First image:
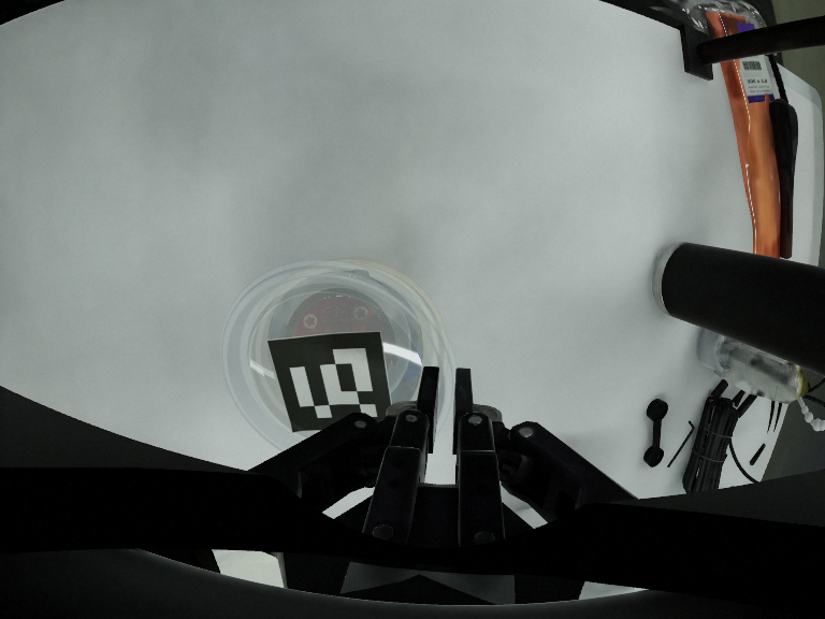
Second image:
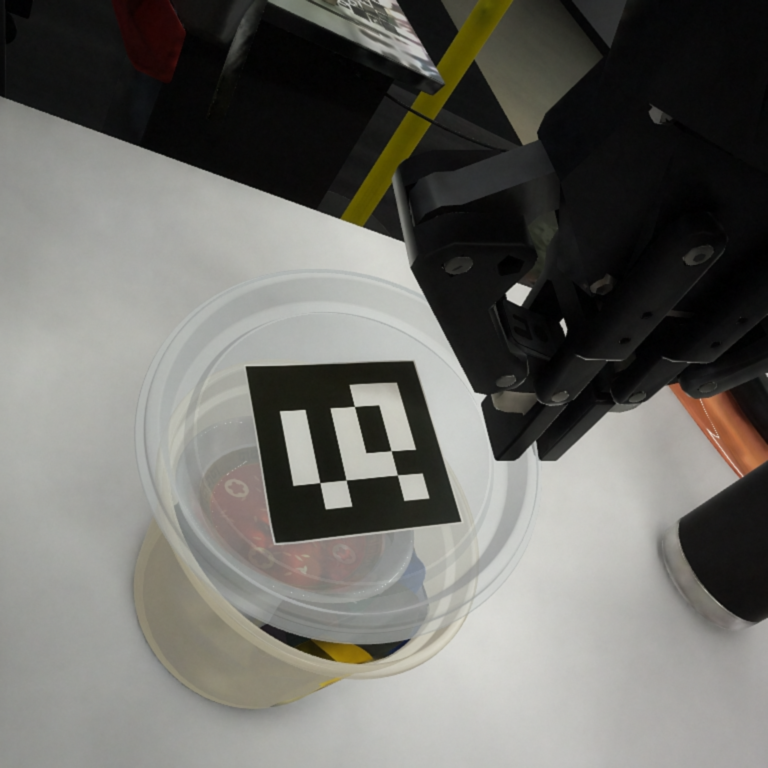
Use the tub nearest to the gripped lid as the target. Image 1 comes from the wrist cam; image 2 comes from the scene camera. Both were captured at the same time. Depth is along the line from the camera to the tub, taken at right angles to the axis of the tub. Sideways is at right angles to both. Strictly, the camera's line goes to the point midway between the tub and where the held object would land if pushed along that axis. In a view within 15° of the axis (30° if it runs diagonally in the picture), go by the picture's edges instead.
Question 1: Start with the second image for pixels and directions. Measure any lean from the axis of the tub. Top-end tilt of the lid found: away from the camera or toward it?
The top end is tilted 17° toward the camera.
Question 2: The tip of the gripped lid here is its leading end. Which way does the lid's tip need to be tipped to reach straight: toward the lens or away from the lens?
Toward the lens, by 17°.
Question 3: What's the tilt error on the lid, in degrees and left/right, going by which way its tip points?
6° right
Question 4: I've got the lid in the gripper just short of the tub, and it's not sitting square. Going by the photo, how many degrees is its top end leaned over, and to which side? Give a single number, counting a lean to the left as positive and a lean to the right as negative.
6°
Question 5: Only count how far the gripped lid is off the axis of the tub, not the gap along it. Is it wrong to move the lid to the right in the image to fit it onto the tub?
No
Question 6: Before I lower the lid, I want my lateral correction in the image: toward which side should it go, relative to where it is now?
The right.
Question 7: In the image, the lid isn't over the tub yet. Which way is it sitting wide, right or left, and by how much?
Left, 8.7 mm
